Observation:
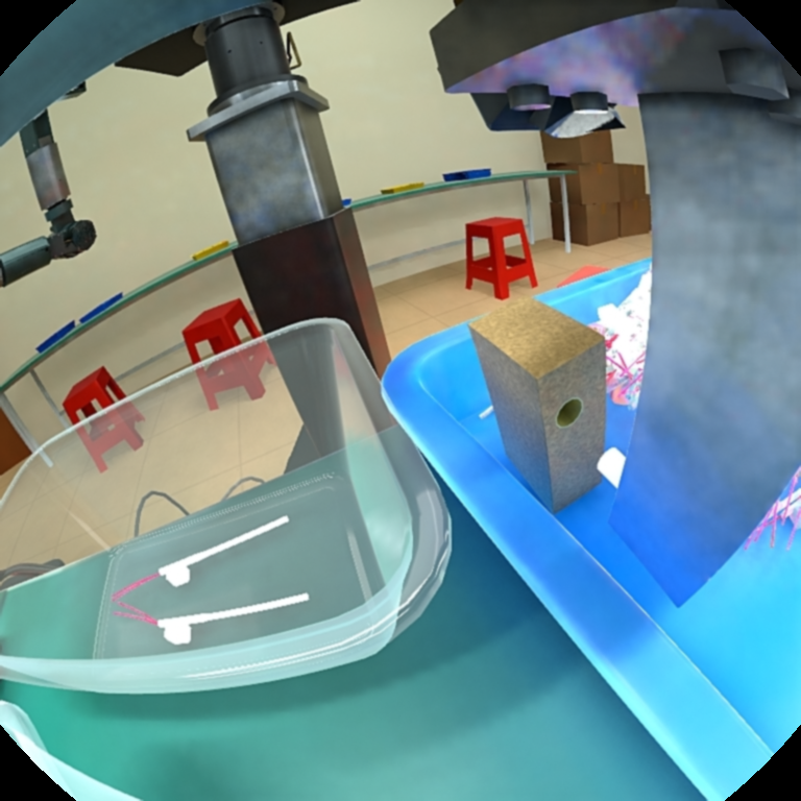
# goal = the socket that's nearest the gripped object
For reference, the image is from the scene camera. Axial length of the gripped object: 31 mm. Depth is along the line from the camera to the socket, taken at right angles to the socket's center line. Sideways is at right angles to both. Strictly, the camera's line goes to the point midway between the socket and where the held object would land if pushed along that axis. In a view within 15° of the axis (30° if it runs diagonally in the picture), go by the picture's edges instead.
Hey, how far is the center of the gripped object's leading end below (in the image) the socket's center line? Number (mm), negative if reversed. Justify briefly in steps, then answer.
Leading end at (607, 458), socket at (569, 413)
Gap along the axis ≈ 15.0 mm
Pushed straight in, it lands at (568, 422)
Its miss has a component of 7.3 px down in the image
Scale that way ≈ 3.99 px/mm
Offset = 7.3 / 3.99 = 1.8 mm
Final answer: 1.8
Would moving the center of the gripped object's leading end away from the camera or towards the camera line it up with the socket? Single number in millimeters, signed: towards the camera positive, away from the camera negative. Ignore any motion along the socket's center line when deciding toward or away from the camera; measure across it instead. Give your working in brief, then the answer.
Leading end at (607, 458), socket at (569, 413)
Gap along the axis ≈ 15.0 mm
Pushed straight in, it lands at (568, 422)
Its miss has a component of 5.5 px away from the camera
Scale that way ≈ 2.21 px/mm
Offset = 5.5 / 2.21 = 2.5 mm
Final answer: 2.5
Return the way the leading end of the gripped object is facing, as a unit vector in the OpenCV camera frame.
[-0.30, -0.50, 0.81]
